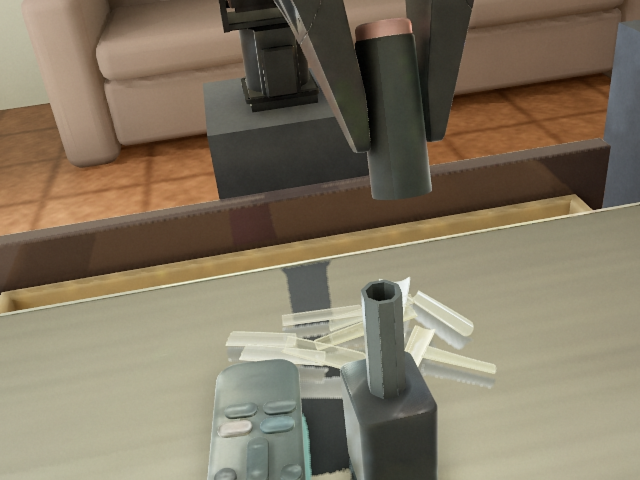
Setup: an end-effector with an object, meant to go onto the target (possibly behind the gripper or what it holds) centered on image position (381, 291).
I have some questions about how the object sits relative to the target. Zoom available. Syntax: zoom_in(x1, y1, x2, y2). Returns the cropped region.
zoom_in(250, 10, 640, 400)
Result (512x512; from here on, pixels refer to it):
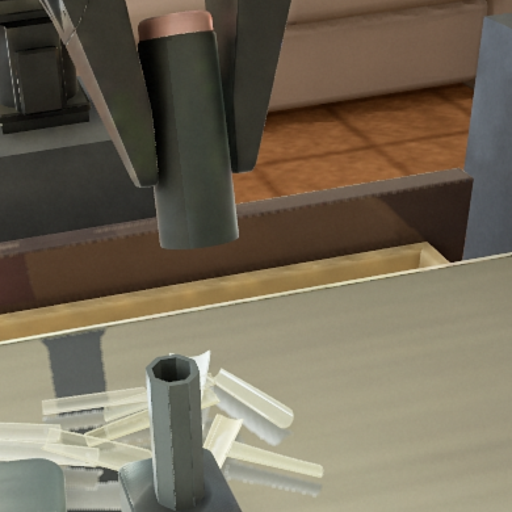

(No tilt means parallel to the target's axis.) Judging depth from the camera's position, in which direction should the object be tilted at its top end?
Toward the camera's position

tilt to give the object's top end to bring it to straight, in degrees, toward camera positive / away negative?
+18°

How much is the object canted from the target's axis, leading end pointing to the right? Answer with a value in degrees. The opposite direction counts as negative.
4

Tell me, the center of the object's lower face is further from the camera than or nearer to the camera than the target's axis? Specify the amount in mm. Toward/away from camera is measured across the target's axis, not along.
1.5 mm further

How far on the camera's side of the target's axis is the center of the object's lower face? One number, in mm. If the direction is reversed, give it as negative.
-1.5

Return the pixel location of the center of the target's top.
(172, 369)

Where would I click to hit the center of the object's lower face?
(199, 240)

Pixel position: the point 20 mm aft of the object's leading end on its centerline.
(188, 148)

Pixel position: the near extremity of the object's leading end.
(199, 248)

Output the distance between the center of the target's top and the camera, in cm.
21.4 cm

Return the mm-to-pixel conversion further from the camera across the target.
2.5

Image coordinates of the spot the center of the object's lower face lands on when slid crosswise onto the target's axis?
(165, 245)

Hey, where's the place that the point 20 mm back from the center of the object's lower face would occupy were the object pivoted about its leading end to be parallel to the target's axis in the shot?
(196, 154)

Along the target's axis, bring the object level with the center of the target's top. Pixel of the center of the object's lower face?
(203, 364)
